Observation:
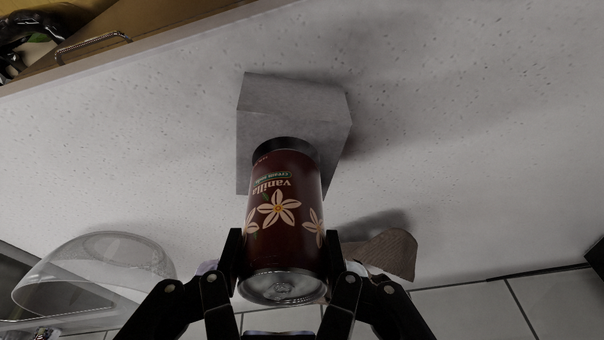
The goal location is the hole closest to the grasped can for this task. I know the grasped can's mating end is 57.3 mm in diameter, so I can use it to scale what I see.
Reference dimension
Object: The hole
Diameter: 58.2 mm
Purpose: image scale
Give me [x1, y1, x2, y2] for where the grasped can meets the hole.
[180, 80, 440, 340]
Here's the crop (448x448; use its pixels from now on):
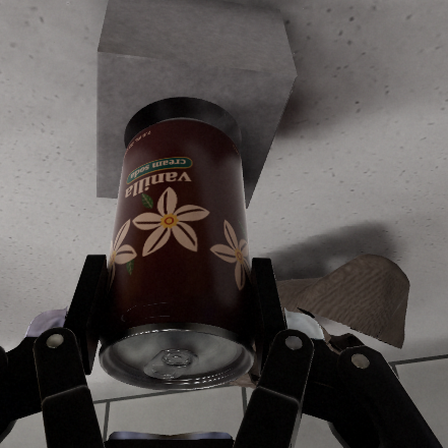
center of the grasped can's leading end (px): [183, 151]
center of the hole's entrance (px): [183, 142]
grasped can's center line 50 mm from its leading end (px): [180, 234]
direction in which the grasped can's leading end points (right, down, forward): [-0.02, -0.71, 0.70]
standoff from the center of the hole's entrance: 2.3 mm
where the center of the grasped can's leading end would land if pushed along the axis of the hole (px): [183, 148]
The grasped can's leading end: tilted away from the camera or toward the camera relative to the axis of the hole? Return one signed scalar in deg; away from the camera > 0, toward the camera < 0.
1
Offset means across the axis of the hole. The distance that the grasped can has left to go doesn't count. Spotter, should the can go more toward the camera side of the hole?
Yes
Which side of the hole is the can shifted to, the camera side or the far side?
The far side, 4.4 mm.
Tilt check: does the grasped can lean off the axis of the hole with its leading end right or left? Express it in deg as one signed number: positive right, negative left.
1
